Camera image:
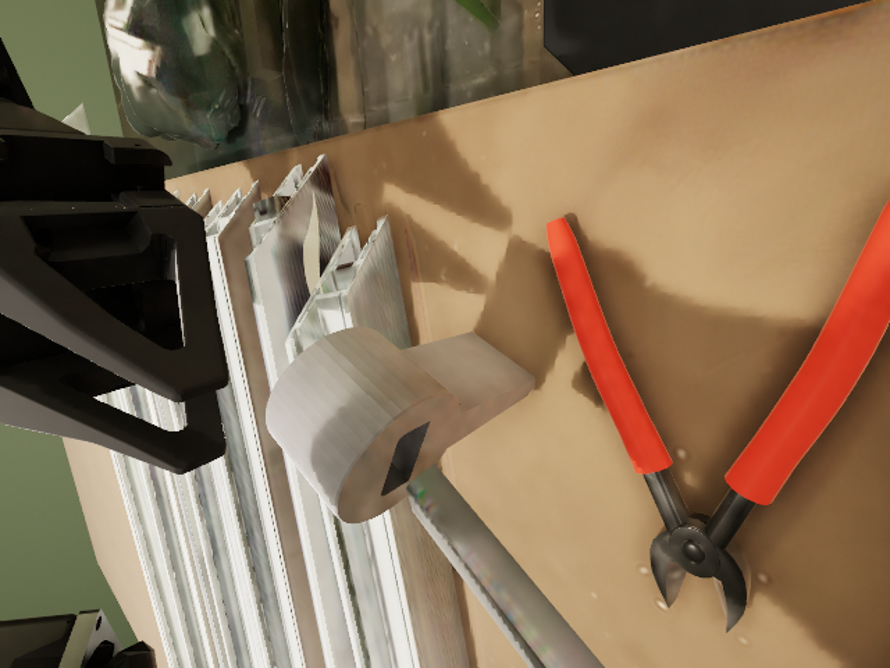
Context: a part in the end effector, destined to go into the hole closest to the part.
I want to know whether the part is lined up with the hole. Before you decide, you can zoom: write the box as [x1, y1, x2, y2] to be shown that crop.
[270, 298, 640, 668]
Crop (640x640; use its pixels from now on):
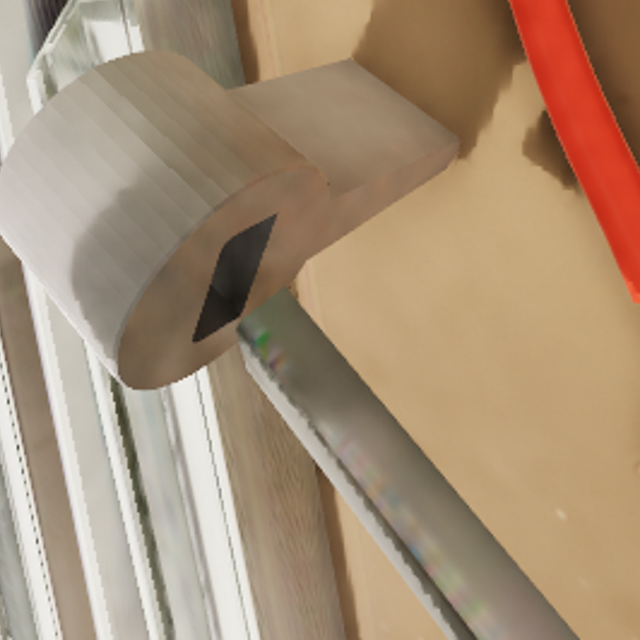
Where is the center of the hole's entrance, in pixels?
(233, 281)
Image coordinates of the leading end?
(264, 330)
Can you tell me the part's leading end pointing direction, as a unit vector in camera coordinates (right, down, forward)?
[-0.63, -0.59, 0.50]
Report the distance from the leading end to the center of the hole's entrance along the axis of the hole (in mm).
10
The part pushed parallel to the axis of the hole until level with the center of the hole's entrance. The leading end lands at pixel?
(226, 291)
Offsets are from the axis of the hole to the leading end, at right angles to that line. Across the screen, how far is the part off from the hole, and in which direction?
2 mm to the left
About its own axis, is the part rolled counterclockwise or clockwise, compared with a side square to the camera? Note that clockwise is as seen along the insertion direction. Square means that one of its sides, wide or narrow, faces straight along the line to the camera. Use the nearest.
Clockwise
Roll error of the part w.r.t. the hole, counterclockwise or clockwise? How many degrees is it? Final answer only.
27° counterclockwise
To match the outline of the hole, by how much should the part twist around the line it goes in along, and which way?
Clockwise, 27°.
